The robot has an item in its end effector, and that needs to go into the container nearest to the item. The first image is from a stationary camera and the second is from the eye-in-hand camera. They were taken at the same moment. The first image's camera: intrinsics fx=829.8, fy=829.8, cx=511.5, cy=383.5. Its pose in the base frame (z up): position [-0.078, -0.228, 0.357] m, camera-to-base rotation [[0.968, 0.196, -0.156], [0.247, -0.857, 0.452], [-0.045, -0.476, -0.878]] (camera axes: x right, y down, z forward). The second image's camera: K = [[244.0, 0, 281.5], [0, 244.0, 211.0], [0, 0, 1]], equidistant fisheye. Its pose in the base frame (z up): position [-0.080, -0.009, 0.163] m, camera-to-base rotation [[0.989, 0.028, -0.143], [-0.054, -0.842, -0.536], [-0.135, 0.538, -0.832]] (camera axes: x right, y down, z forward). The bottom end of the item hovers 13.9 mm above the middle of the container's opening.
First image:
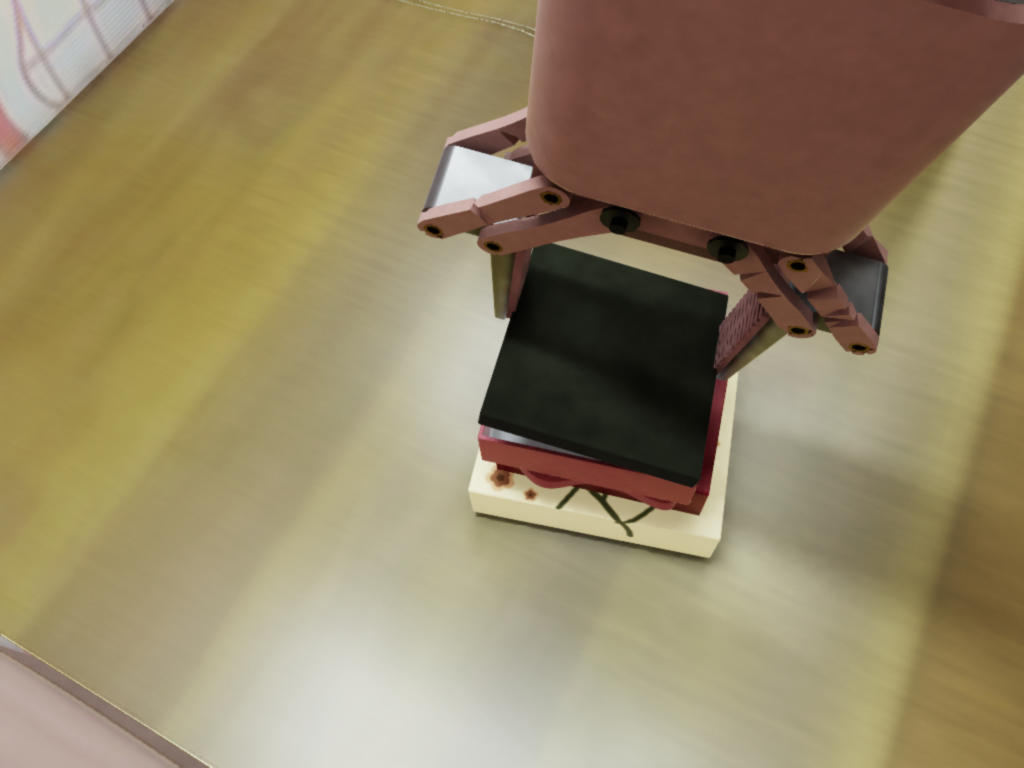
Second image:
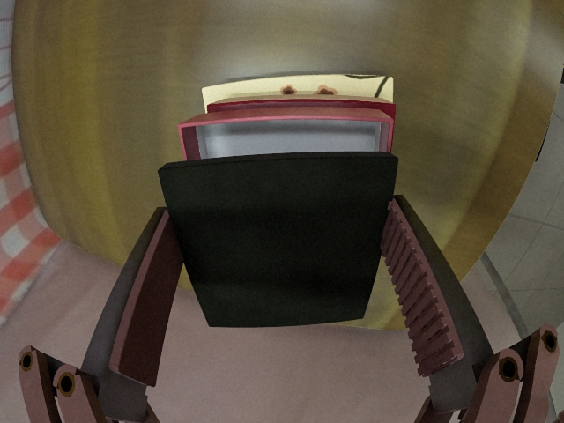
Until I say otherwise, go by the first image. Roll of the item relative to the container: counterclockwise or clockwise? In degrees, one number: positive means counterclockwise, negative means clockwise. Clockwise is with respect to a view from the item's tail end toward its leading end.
0

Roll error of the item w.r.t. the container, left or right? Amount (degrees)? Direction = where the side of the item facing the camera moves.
0 deg

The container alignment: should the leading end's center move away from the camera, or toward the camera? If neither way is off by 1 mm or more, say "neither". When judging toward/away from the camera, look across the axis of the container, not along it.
Away

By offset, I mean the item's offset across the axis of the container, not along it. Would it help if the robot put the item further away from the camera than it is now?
Yes

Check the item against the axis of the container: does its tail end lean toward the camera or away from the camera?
Away

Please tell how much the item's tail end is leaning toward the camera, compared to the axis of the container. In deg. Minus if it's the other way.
-3

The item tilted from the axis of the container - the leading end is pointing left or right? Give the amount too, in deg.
Left, 10 deg

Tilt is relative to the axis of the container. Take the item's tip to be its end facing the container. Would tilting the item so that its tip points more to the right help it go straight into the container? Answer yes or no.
yes

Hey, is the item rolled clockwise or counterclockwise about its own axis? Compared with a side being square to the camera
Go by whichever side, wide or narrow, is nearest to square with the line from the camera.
Counterclockwise
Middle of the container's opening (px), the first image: (607, 362)
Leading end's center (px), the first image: (607, 361)
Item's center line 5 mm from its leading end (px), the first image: (610, 354)
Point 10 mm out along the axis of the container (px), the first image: (609, 348)
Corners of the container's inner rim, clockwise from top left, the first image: (533, 260), (724, 294), (694, 481), (480, 435)
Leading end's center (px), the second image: (282, 252)
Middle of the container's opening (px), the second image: (284, 217)
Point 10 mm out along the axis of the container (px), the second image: (281, 231)
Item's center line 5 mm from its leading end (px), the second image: (283, 260)
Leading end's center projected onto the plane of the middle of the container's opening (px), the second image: (286, 231)
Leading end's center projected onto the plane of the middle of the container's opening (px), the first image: (605, 379)

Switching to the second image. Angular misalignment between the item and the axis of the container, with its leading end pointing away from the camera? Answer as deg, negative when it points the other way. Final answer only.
6
